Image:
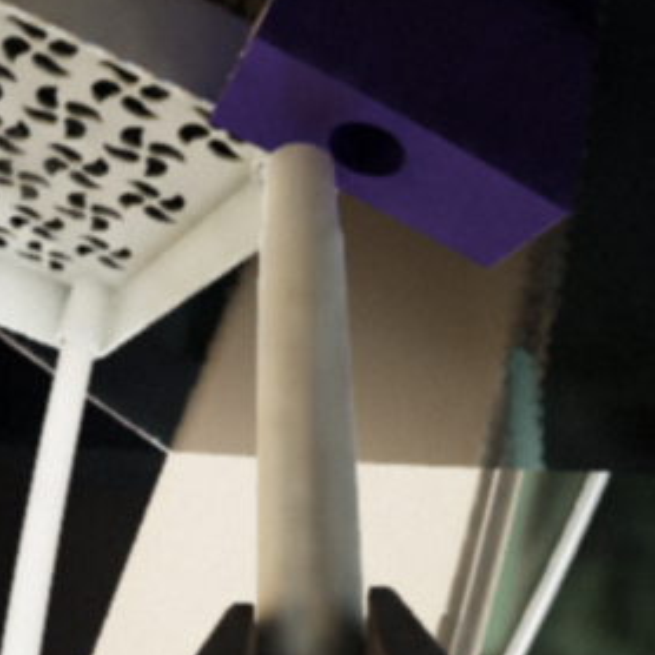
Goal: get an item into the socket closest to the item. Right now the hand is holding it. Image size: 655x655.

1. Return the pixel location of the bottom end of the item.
(299, 164)
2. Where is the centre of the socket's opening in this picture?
(366, 150)
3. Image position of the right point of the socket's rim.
(404, 164)
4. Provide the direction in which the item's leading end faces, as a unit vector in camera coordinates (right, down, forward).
[-0.02, -0.86, 0.52]
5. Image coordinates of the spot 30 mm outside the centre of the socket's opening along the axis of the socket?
(321, 279)
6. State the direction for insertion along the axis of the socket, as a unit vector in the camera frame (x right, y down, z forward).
[0.30, -0.86, 0.42]
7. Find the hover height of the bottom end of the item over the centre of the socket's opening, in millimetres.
10
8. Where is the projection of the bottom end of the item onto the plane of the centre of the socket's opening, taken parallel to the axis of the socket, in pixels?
(314, 125)
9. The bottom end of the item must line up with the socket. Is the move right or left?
right
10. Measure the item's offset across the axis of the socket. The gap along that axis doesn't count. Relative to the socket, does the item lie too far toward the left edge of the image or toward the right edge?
It lies too far toward the left edge.
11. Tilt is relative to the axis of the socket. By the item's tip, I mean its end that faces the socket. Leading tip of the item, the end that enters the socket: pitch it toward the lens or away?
Toward the lens
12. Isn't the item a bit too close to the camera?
Yes
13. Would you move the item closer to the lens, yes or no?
No
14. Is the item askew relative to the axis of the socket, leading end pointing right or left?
left
